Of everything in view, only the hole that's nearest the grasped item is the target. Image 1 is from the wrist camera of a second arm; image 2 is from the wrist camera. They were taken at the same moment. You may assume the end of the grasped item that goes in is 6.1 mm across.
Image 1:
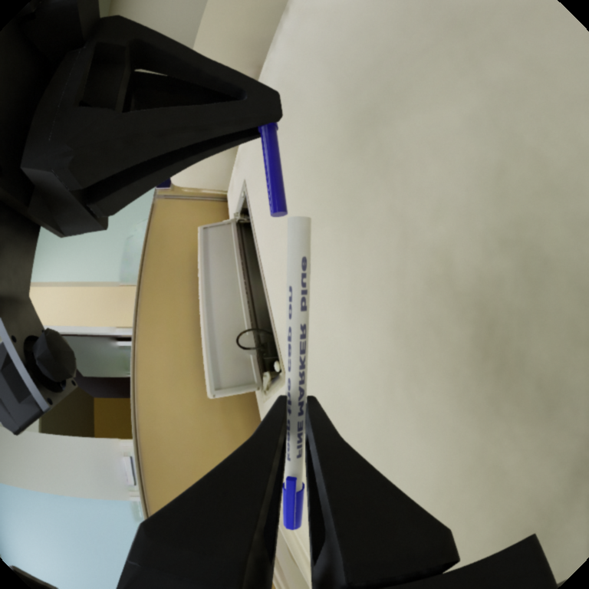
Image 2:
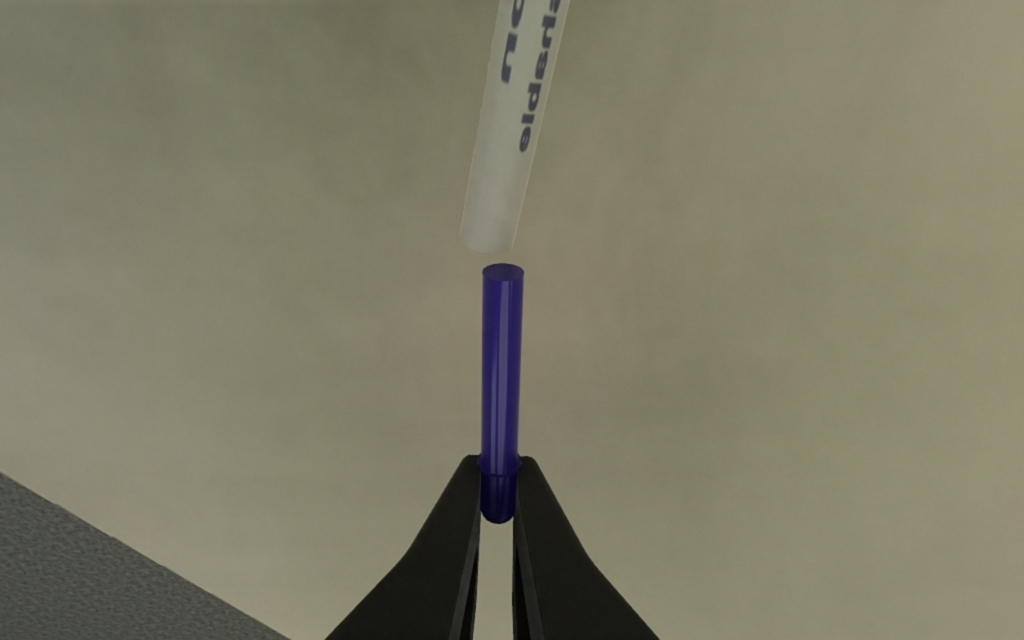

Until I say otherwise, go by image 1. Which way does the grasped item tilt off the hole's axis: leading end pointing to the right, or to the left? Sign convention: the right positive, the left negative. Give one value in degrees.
9

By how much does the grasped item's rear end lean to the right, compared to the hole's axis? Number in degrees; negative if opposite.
-9

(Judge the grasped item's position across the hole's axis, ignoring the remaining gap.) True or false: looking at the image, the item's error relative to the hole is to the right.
False

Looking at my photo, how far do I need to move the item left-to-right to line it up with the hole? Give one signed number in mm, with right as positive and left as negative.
+7.0 mm

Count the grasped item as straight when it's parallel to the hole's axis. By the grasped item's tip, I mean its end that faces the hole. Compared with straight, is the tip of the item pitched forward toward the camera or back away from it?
The tip is pitched forward toward the camera.

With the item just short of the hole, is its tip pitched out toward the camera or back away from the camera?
Out toward the camera

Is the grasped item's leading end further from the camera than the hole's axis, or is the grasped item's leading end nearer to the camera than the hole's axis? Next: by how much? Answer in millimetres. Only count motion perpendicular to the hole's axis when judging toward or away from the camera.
further, 0.3 mm
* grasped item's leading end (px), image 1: [279, 214]
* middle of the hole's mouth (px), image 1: [299, 218]
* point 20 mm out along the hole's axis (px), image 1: [300, 164]
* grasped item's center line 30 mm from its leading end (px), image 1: [269, 142]
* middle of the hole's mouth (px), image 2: [486, 239]
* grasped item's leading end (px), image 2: [503, 272]
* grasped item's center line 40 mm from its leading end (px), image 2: [498, 475]
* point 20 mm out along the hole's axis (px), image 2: [465, 343]
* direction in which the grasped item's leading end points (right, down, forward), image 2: [0.03, -0.86, -0.50]
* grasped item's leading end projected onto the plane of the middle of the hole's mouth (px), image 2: [504, 264]
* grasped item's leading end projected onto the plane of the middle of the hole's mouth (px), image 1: [279, 217]

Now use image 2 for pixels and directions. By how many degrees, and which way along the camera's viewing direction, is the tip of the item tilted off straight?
5° away from the camera

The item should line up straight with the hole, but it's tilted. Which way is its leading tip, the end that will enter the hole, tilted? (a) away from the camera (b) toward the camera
a

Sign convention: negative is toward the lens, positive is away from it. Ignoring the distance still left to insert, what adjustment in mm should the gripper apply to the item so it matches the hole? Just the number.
6.2
